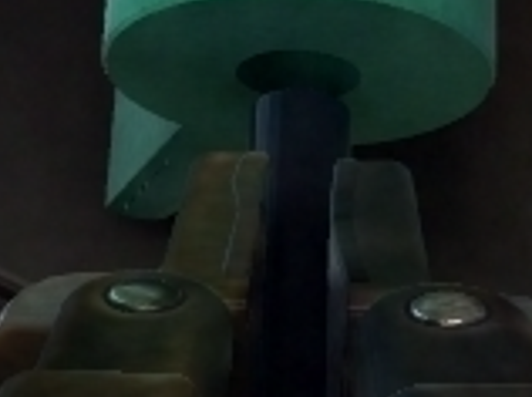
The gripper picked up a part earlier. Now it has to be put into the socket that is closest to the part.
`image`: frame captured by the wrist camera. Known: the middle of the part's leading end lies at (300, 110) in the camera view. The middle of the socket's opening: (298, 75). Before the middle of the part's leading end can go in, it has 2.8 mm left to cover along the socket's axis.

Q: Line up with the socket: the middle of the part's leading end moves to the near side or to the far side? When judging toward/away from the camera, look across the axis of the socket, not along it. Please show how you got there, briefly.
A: Leading end at (300, 110), socket at (298, 75)
Gap along the axis ≈ 2.8 mm
Pushed straight in, it lands at (301, 84)
Its miss has a component of 8.7 px to the far side
Scale that way ≈ 4.06 px/mm
Offset = 8.7 / 4.06 = 2.1 mm
Final answer: near side
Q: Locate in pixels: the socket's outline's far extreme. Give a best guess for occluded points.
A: (297, 99)
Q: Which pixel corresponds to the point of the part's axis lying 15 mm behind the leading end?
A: (295, 252)
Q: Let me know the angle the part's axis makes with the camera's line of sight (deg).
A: 62
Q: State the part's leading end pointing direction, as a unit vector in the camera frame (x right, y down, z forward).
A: [0.02, -0.85, 0.52]
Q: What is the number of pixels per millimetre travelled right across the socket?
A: 10.4
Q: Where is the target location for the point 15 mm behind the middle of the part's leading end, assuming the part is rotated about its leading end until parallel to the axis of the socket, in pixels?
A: (293, 258)
